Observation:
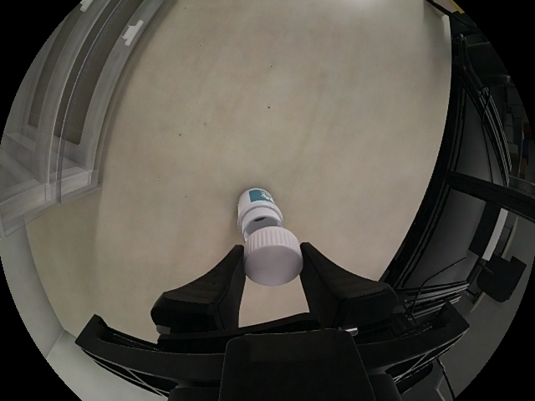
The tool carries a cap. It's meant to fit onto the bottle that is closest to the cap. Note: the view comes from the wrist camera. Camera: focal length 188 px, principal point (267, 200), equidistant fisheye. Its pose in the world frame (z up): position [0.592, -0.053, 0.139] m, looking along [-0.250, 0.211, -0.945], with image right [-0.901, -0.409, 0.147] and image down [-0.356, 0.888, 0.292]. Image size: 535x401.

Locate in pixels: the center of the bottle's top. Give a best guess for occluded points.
(264, 235)
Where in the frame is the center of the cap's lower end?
(271, 249)
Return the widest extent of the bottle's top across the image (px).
43 px
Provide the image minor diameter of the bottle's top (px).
37 px
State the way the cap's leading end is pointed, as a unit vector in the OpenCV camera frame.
[-0.05, -0.41, 0.91]
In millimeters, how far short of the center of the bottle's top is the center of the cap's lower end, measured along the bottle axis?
15.3 mm
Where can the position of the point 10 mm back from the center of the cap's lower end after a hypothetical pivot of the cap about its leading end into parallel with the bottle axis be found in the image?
(274, 257)
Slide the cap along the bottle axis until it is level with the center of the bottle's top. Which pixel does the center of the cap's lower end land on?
(268, 238)
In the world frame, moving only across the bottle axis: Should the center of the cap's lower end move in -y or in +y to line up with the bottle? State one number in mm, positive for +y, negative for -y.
-1.1
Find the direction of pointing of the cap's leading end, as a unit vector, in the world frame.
[-0.04, -0.15, -0.99]
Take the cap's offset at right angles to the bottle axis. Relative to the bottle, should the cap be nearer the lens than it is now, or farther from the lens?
Nearer
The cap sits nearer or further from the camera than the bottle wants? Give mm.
Further, 3.2 mm.
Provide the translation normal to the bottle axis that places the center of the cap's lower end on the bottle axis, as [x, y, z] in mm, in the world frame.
[3.7, -1.1, 0.0]
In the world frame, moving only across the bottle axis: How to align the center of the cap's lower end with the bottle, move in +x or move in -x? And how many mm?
+x, 3.7 mm
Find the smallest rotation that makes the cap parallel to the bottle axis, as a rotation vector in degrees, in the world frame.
[9, -2, 0]
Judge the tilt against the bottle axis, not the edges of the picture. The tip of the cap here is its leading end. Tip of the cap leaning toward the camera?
Yes
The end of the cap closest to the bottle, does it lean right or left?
It leans right.
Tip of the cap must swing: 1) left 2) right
1
